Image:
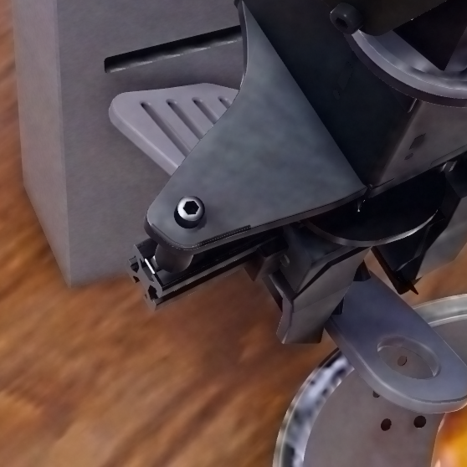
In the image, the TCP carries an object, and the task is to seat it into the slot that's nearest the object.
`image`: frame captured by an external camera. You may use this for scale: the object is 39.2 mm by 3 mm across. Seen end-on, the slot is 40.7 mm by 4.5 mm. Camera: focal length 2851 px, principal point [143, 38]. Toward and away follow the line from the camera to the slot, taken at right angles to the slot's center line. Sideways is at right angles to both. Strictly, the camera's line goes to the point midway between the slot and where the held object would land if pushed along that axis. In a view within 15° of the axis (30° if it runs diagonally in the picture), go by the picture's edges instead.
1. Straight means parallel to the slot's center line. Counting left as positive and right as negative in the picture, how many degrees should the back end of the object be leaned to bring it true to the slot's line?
11°

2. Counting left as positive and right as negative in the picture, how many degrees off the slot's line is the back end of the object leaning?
-11°

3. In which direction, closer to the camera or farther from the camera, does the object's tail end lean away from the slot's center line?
Farther

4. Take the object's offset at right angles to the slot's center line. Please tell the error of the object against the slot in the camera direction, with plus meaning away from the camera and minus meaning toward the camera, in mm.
+5.5 mm

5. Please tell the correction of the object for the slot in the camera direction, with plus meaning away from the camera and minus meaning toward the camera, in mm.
-5.5 mm

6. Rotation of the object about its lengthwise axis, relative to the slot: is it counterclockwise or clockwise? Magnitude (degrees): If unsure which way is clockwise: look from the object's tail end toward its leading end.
24° clockwise

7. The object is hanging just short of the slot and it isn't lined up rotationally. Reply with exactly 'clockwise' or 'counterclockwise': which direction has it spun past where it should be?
clockwise

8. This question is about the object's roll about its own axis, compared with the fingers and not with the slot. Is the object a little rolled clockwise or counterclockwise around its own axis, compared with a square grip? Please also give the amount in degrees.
25° clockwise

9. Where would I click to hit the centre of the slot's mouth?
[197, 43]

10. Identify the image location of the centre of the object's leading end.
[167, 89]

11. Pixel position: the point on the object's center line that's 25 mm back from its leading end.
[231, 163]

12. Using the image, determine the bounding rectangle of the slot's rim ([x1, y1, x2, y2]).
[103, 12, 288, 74]

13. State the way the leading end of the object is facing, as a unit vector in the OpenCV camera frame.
[-0.52, -0.58, 0.62]

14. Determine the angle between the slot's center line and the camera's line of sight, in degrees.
46

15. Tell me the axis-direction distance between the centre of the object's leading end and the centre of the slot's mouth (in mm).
2.8

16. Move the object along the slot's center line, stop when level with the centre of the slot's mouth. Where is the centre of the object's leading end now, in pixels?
[163, 81]

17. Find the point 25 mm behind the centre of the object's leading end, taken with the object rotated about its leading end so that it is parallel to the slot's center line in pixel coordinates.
[208, 170]
